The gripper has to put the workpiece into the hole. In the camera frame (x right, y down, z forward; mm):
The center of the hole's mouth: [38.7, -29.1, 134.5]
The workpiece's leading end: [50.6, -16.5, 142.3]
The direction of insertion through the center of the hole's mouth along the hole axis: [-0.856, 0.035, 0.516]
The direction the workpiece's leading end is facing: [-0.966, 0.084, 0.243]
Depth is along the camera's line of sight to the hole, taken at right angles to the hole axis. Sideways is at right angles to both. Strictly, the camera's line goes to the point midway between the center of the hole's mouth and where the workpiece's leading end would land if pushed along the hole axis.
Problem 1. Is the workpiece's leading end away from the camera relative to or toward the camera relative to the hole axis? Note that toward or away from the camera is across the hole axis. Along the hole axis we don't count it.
Away
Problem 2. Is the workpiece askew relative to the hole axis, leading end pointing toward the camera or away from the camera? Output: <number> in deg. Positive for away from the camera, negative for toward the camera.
-17
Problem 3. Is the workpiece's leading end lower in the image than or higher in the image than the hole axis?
Lower
